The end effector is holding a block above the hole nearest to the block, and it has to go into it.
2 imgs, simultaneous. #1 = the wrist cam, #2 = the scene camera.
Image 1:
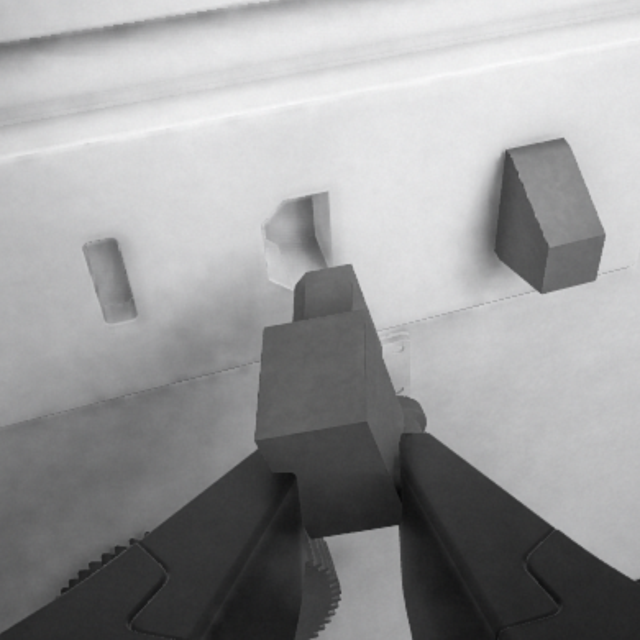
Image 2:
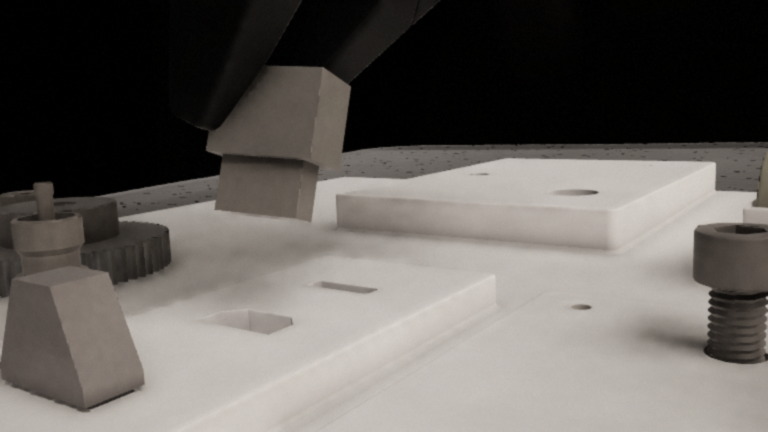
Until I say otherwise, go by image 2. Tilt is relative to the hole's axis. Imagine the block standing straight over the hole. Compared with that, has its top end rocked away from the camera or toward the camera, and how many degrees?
Away from the camera, 11 degrees.
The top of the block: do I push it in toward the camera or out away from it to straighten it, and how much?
In toward the camera, 11 degrees
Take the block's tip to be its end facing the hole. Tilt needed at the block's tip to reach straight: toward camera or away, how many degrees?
Away, 11°
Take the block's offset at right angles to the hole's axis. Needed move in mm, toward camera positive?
-4.5 mm
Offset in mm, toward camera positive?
4.5 mm
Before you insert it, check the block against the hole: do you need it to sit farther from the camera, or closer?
Farther
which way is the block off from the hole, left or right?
right
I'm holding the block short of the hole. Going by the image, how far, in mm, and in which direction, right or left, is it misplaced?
4.3 mm, right
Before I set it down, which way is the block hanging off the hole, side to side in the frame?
Right
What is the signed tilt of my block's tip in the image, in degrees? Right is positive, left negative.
-12°
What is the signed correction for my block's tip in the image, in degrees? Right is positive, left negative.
12°
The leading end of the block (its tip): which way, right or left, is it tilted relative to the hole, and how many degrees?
Left, 12°
